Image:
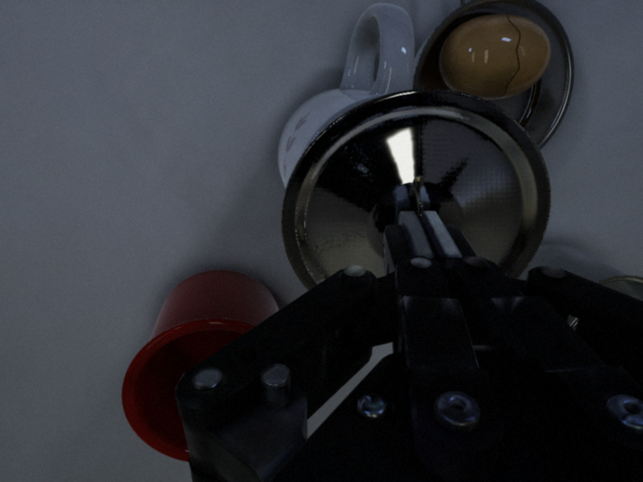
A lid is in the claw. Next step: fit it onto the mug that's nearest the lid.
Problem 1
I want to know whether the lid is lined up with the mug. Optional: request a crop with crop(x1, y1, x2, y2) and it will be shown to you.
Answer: crop(190, 10, 560, 380)
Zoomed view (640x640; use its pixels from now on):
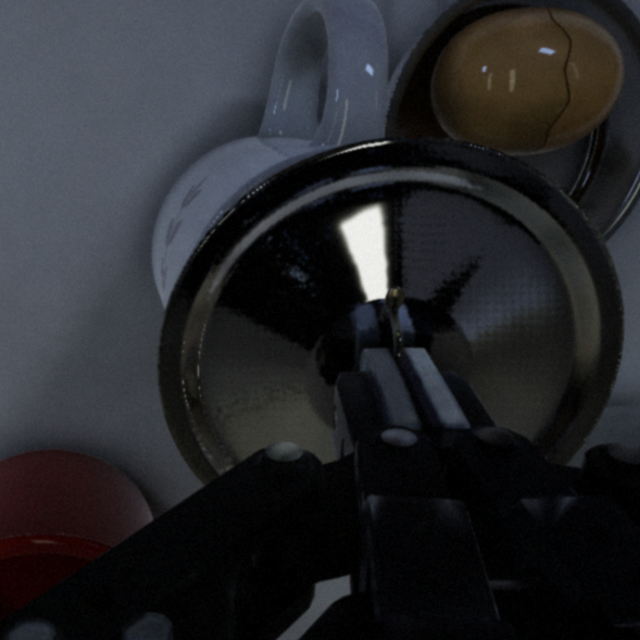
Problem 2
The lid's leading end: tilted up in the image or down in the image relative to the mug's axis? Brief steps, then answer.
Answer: Leading end at (385, 365)
10 mm back along its center line: (393, 387)
If it were straight, that would be at (402, 380)
The difference has a component of 7.7 px down in the image
At about 4.55 px/mm, that's 7.7 / 4.55 = 1.7 mm
Its rear end leans asin(1.7 / 10) = 10° that way, so its leading end points up in the image
=> up
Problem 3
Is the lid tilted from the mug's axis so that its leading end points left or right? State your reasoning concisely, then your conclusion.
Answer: Leading end at (385, 365)
10 mm back along its center line: (393, 387)
If it were straight, that would be at (402, 380)
The difference has a component of 7.5 px left
At about 4.59 px/mm, that's 7.5 / 4.59 = 1.6 mm
Its rear end leans asin(1.6 / 10) = 9° that way, so its leading end points right
=> right
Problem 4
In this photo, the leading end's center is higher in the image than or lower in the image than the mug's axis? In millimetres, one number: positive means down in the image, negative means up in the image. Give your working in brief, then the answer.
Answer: Leading end at (385, 365), mug at (340, 317)
Gap along the axis ≈ 28.5 mm
Pushed straight on, it lands at (346, 331)
Its miss has a component of 14.7 px down in the image
Scale that way ≈ 3.85 px/mm
Offset = 14.7 / 3.85 = 3.8 mm
=> 3.8
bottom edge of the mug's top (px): (332, 465)
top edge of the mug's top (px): (348, 146)
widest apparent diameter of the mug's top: 328 px
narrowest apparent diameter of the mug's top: 301 px
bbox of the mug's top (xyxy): [180, 149, 493, 464]
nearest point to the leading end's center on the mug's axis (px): (378, 349)
